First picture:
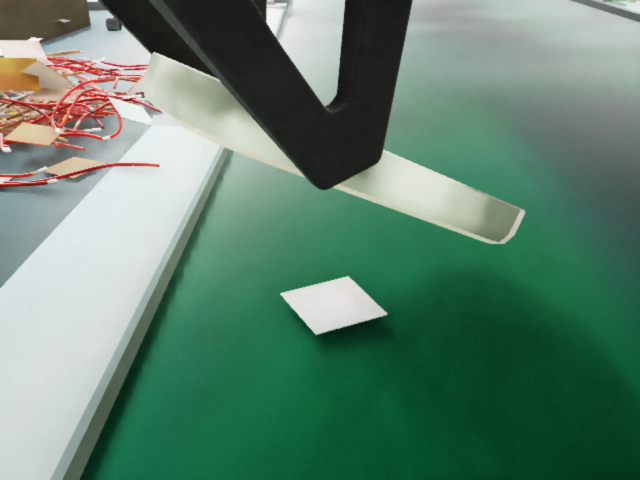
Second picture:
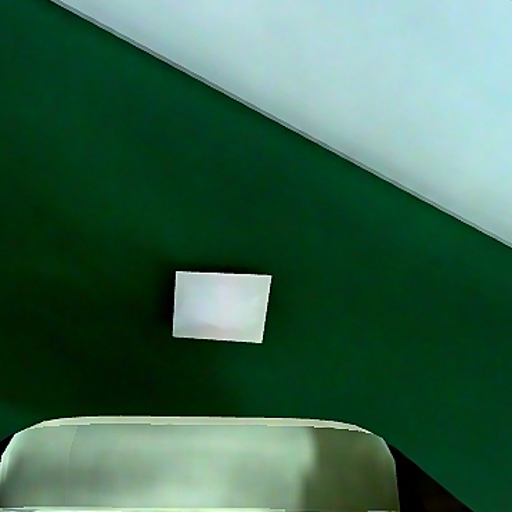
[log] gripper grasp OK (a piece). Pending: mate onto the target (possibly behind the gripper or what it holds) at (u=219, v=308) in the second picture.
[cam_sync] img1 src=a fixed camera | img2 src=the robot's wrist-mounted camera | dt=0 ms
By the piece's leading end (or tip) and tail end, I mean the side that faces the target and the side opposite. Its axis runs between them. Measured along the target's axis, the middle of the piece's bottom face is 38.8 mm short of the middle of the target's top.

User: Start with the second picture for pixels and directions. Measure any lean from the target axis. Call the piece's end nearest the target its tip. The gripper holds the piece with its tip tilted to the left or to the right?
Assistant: The tip is tilted to the left.
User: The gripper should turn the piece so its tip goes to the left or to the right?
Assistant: So the tip goes to the right.
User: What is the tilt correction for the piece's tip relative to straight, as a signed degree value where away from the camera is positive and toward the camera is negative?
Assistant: +28°
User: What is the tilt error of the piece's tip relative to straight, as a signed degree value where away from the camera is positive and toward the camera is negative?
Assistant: -28°
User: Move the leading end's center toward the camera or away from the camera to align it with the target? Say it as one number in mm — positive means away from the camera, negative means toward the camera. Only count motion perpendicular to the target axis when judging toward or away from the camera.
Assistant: 0.2
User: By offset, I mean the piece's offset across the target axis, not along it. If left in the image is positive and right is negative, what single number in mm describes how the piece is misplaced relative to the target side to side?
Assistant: +1.5 mm
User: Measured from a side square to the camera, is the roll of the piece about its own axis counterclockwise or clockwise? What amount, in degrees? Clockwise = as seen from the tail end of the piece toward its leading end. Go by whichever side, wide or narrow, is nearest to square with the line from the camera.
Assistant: 0°
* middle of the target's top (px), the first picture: (332, 303)
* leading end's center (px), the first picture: (334, 177)
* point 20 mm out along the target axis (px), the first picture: (332, 240)
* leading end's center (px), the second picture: (199, 451)
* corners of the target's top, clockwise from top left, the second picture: (172, 269), (271, 277), (263, 343), (172, 337)
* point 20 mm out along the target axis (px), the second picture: (214, 374)
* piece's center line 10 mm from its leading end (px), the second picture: (198, 510)
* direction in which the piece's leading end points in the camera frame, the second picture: [0.01, -0.88, 0.47]
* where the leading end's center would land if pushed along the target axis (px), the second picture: (213, 307)
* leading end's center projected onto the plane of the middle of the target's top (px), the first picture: (334, 305)
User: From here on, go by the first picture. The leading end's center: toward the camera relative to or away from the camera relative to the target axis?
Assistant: toward
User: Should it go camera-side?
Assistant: No.
